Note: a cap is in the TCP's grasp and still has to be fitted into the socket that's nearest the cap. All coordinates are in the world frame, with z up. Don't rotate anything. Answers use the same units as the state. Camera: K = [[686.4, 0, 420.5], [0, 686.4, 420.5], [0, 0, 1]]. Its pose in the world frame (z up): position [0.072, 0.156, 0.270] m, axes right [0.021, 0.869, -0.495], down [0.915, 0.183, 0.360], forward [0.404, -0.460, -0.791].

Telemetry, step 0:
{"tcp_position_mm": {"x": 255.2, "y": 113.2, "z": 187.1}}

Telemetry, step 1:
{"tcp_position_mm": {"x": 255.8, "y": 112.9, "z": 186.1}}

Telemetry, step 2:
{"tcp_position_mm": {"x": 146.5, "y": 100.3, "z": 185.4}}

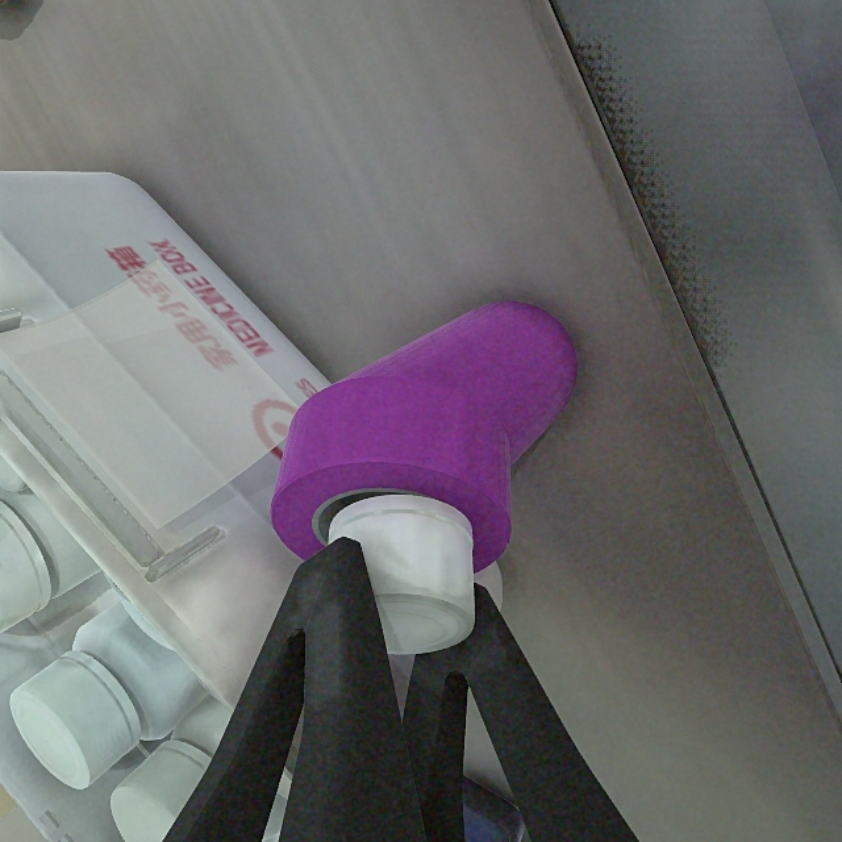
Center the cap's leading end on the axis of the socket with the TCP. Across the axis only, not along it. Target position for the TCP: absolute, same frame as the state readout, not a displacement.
{"x": 148.1, "y": 97.9, "z": 185.7}
